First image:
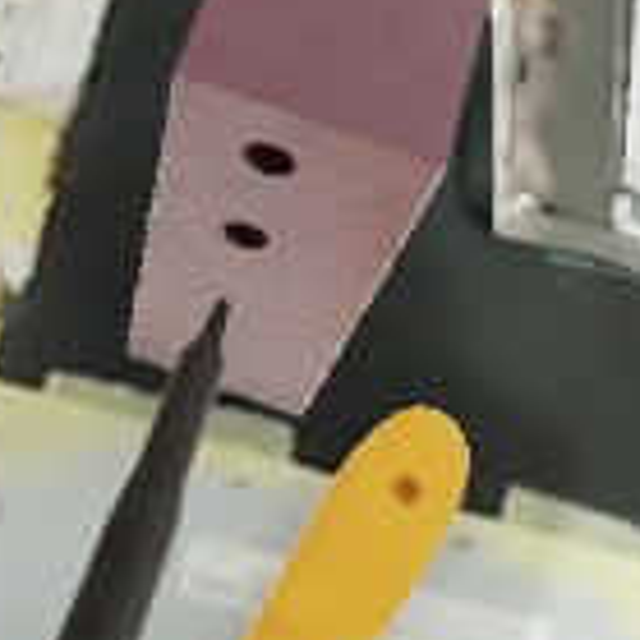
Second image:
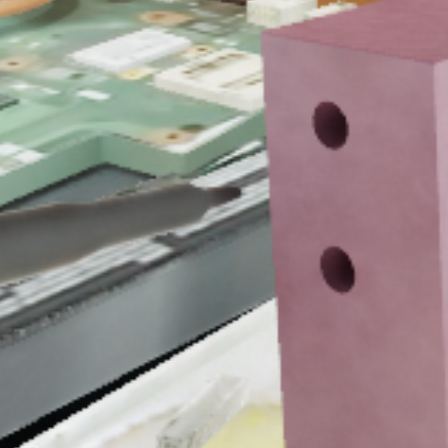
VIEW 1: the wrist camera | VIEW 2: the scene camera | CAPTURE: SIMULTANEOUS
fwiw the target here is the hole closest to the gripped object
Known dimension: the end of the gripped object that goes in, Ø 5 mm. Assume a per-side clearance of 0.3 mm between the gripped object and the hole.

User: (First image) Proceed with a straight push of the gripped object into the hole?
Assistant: Not yet. Tilt the gripped object's rear end 4° farther from the camera, pivoting on its leading end. Move the gripped object 4 mm closer to the camera. Then guide it straight in.
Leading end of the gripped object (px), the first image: (223, 302)
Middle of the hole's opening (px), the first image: (269, 159)
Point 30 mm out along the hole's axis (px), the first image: (176, 417)
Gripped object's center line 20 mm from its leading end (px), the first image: (160, 476)
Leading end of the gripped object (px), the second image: (236, 192)
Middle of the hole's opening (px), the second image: (330, 125)
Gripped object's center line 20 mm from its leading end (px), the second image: (91, 227)
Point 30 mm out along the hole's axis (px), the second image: (127, 190)
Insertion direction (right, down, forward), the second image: [0.73, -0.19, 0.65]
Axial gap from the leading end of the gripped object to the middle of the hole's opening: 15 mm
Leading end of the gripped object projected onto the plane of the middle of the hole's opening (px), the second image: (334, 159)
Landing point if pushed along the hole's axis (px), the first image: (266, 179)
